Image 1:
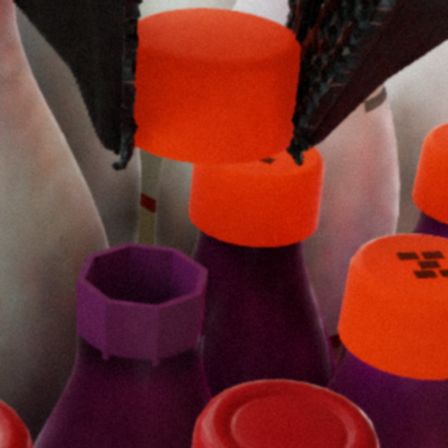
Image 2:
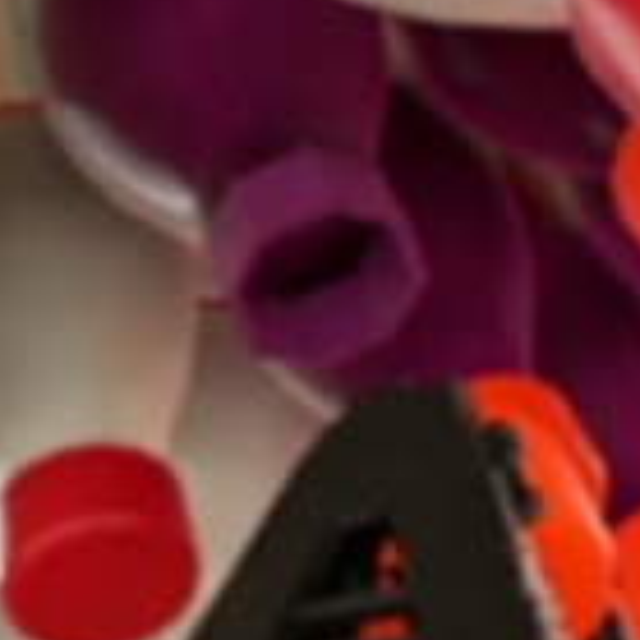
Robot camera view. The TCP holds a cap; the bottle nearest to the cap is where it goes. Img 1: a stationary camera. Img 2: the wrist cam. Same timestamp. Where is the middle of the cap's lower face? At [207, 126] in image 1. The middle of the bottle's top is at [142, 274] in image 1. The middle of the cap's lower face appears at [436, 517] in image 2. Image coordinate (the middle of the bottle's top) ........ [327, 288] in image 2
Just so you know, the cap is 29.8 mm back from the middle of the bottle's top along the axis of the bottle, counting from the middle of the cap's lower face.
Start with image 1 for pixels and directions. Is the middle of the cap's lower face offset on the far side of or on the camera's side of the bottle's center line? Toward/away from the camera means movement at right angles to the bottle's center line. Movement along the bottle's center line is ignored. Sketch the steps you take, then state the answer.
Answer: Image 1: leading end at [207, 126], bottle at [142, 274]
Image 2: leading end at [436, 517], bottle at [327, 288]
Let g be the gap along the axis, d the offset away from image 1's camera, and s the offset to the right in image 1
s ≈ 10.0 mm
In image 1 it looks 25.3 mm out along the axis: 0.87 g + 0.49 d - 0.01 s = 25.3
In image 2 it looks -0.1 mm across the axis (right is positive): 0.99 d + 0.1 s = -0.1
Solving: g = 29.8 mm, d = -1.1 mm
Answer: Camera's side
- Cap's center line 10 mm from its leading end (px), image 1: [210, 68]
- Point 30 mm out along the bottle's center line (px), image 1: [148, 119]
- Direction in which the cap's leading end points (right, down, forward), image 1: [-0.05, 0.79, 0.61]
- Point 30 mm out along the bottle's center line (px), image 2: [410, 461]
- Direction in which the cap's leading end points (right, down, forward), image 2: [-0.29, -0.72, 0.64]
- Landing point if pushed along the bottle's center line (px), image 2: [354, 345]
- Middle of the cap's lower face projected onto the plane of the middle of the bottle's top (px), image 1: [196, 280]
